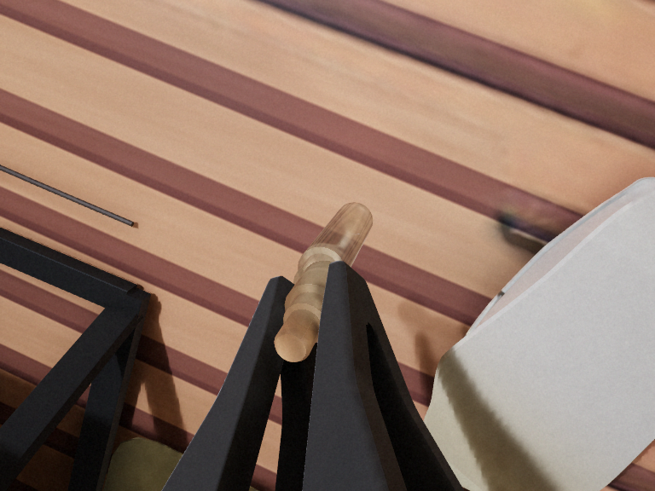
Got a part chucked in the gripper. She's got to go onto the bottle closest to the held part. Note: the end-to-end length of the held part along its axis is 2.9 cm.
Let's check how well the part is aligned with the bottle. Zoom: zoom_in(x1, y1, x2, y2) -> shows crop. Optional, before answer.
zoom_in(270, 230, 400, 360)
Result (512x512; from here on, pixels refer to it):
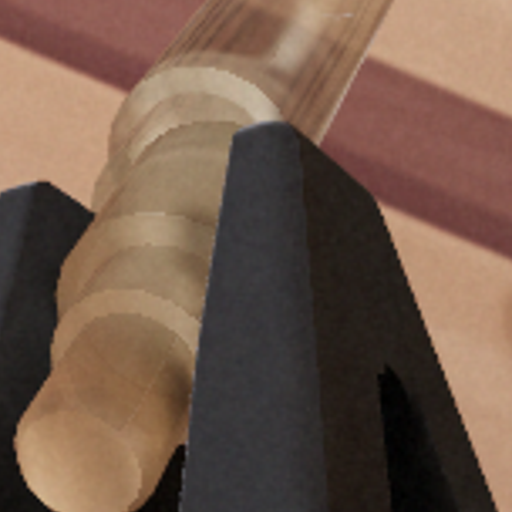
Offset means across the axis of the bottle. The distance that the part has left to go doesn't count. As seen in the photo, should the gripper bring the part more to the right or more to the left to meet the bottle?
It should bring it more to the left.
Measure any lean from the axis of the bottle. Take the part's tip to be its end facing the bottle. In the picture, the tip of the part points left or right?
right
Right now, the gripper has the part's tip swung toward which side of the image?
Right
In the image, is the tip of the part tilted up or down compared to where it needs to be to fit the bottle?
up
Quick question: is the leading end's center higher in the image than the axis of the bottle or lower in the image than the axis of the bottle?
higher
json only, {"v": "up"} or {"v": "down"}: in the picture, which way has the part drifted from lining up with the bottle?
{"v": "up"}
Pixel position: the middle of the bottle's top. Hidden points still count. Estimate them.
(166, 213)
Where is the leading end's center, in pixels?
(226, 219)
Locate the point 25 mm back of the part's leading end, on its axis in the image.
(102, 426)
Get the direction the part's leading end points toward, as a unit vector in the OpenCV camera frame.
[0.27, -0.39, 0.88]
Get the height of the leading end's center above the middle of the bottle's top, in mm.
4.0 mm
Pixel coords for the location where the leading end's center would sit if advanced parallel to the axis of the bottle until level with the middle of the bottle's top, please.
(239, 197)
